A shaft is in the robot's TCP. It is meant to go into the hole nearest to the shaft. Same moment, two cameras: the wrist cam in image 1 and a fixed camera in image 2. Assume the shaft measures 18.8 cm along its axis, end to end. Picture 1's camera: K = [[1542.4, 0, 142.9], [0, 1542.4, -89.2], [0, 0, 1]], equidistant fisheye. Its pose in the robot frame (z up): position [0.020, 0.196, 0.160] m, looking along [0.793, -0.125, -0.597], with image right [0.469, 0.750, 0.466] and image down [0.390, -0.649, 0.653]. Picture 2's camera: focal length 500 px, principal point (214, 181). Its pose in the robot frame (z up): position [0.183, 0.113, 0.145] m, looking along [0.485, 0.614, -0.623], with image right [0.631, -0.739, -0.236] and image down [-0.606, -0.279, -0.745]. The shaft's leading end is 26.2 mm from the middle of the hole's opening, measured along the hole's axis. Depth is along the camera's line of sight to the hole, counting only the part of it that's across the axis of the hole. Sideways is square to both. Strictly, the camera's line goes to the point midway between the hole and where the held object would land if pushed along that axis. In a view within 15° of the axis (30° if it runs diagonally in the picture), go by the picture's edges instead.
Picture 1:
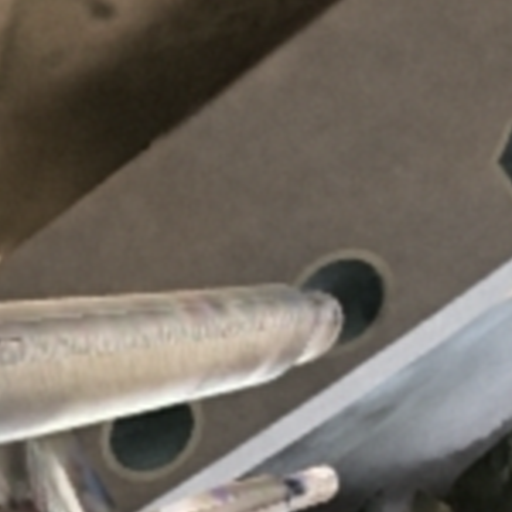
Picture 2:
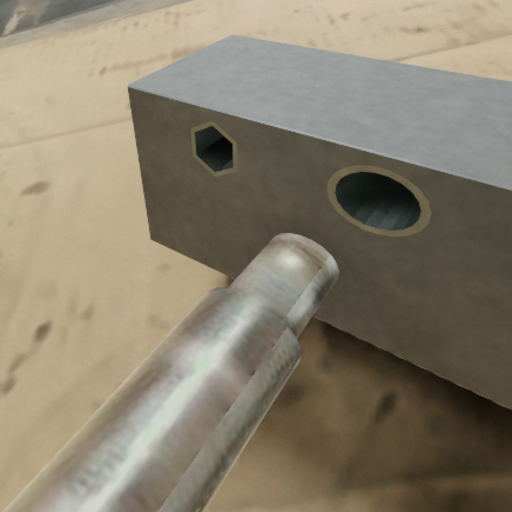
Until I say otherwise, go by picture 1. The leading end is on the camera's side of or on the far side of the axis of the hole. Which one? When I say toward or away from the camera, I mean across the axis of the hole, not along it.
camera's side
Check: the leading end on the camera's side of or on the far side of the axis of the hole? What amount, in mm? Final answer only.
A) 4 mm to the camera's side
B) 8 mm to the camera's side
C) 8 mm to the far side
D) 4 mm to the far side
A
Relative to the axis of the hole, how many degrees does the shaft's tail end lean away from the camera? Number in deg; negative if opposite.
0.9
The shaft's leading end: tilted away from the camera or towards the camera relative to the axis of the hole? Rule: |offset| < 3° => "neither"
neither
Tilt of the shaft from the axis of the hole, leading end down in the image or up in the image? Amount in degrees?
down, 0.4°
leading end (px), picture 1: (305, 327)
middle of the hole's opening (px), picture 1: (337, 303)
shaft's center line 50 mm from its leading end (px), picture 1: (147, 354)
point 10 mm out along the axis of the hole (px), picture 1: (316, 307)
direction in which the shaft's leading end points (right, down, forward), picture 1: [0.45, 0.18, 0.87]
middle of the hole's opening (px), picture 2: (375, 201)
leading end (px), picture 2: (304, 257)
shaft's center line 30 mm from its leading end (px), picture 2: (190, 402)
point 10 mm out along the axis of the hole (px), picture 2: (355, 228)
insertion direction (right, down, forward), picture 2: [0.59, -0.47, 0.66]
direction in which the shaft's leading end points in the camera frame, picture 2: [0.58, -0.48, 0.66]
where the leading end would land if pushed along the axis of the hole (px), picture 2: (367, 181)
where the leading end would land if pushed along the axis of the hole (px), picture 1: (361, 316)
